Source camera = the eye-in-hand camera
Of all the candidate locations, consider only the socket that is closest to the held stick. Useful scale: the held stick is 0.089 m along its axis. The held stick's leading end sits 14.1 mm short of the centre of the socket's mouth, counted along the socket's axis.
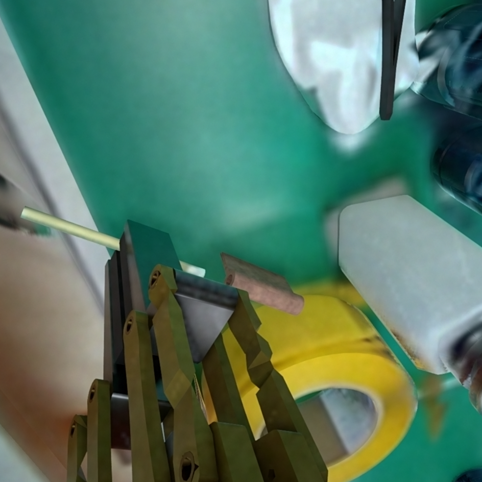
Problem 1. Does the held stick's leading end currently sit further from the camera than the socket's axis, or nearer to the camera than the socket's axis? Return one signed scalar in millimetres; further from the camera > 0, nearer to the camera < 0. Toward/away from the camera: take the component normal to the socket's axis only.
2.6
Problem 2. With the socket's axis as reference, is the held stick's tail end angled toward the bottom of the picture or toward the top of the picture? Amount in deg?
Down, 1°
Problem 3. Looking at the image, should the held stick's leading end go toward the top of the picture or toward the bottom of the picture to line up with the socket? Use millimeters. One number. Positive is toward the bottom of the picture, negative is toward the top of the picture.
-2.0
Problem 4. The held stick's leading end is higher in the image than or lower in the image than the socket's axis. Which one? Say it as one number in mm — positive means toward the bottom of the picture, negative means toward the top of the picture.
2.0
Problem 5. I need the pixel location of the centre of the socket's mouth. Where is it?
[229, 280]
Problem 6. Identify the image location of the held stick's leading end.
[202, 274]
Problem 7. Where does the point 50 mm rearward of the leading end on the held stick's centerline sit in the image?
[109, 241]
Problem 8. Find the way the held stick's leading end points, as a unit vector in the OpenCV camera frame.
[0.85, 0.33, 0.41]
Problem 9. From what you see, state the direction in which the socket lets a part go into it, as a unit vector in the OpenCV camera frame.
[0.84, 0.35, 0.41]
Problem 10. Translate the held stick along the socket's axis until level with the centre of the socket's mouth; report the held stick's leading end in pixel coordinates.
[226, 282]
